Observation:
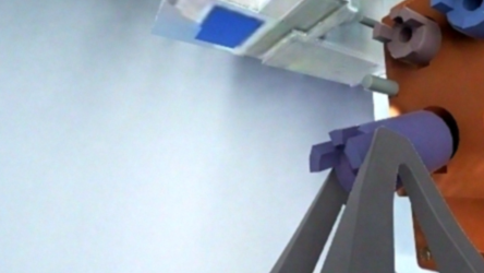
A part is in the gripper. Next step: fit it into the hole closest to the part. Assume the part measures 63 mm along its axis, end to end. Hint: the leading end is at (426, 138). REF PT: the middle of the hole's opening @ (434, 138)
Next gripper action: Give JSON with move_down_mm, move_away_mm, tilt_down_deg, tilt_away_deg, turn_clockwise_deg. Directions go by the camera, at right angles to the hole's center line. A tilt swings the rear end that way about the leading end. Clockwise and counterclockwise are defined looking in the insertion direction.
{"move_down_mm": -0.6, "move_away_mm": 0.0, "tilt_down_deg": -14, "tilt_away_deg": 7, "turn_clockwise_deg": 0}
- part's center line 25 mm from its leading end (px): (396, 149)
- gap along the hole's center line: 7 mm
